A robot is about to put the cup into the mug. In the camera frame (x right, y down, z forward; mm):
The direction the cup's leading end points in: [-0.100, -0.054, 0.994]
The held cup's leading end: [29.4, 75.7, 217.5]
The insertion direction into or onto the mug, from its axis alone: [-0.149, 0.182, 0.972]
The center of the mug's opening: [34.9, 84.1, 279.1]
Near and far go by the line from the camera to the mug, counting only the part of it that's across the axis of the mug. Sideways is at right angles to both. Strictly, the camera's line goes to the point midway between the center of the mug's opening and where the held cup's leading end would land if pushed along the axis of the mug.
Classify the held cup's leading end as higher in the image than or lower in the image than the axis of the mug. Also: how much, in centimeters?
lower, 0.90 cm
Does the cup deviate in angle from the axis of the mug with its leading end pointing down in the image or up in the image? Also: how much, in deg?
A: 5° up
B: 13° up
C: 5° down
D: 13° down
B
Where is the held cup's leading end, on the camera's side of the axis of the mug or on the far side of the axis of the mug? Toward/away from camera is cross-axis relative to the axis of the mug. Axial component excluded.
camera's side
